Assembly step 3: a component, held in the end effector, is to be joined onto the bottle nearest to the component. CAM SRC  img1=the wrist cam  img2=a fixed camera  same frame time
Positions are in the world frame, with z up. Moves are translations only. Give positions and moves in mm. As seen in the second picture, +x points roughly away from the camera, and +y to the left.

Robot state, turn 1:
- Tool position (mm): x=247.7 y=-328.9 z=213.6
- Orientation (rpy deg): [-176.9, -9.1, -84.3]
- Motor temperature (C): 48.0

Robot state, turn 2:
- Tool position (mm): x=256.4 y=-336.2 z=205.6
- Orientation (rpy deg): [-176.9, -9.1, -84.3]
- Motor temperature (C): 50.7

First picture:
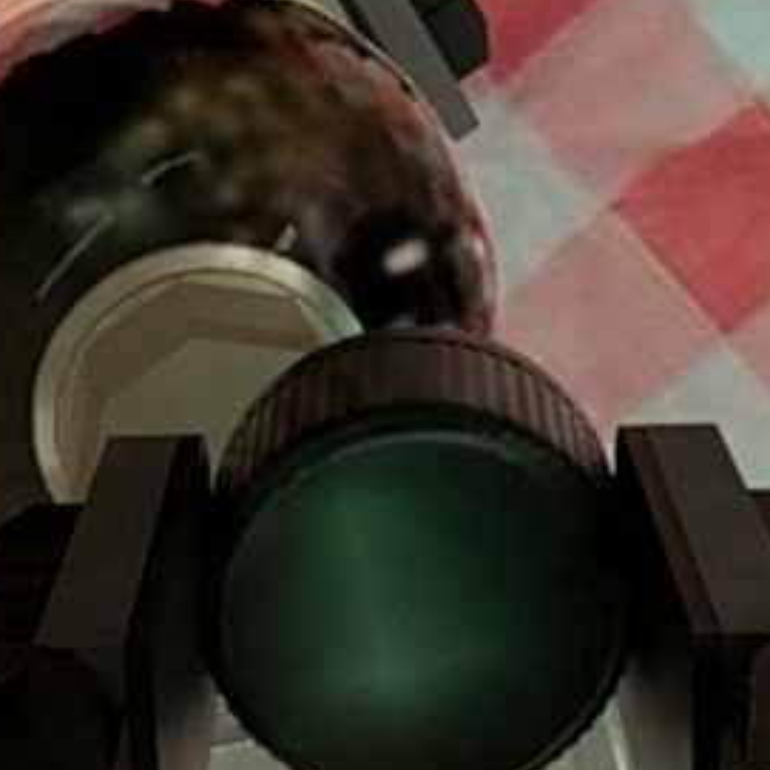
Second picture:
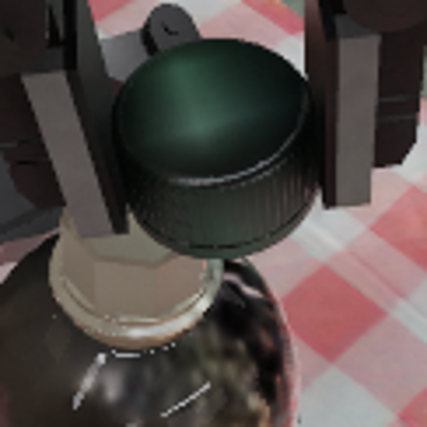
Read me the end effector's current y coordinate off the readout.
-336.2

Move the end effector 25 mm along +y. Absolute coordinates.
x=256.4 y=-311.2 z=205.6

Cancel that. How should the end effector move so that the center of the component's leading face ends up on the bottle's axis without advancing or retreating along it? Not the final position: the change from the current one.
x=0.4 y=12.9 z=0.0
